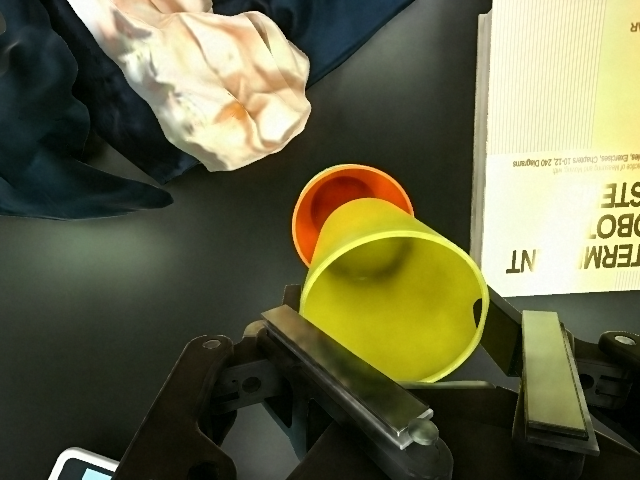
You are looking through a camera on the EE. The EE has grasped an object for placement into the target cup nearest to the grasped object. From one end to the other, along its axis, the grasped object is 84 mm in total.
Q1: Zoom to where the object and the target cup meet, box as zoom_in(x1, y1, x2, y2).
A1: zoom_in(220, 110, 490, 380)
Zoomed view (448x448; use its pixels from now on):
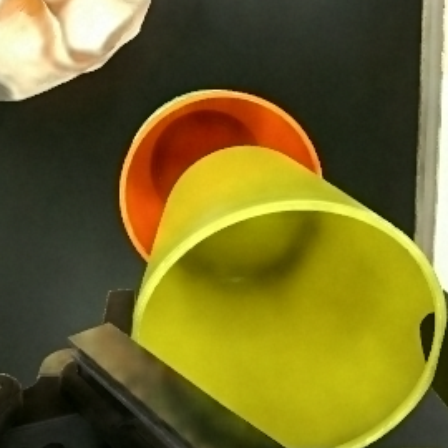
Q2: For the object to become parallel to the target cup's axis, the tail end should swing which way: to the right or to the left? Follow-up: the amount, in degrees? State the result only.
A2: Left, 0.7°
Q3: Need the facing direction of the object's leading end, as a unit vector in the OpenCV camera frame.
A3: [-0.02, -0.39, 0.92]
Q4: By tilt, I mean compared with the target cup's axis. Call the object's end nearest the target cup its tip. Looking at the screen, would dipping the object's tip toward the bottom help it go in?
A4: Yes
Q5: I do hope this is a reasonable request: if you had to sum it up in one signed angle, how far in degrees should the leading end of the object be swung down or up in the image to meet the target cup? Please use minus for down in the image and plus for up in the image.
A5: -10.1°
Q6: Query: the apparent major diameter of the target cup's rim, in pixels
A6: 194 px
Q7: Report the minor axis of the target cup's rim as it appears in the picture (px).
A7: 187 px
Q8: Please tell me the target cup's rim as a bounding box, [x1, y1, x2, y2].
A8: [125, 96, 318, 286]
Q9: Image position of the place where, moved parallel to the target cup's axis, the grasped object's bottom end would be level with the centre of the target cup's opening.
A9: (237, 211)
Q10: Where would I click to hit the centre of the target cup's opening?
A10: (221, 195)
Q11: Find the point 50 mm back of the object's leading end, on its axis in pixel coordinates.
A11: (263, 282)
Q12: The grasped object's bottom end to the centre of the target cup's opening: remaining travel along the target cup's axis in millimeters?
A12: Can't tell exactly from nearly end-on: roughly 0 to 14 mm. A side view would settle it.
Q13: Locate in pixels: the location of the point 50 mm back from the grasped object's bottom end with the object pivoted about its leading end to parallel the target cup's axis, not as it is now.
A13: (263, 254)
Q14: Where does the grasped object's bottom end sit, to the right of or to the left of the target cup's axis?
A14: Right
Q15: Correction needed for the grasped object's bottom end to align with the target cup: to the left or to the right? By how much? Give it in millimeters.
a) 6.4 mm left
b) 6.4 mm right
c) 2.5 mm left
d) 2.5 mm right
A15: a
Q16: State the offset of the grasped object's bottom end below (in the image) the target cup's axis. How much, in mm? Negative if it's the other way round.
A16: +6.5
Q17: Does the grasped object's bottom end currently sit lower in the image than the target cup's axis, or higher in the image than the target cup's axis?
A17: Lower
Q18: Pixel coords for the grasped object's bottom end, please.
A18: (240, 216)
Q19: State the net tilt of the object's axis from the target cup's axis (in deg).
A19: 10.1°
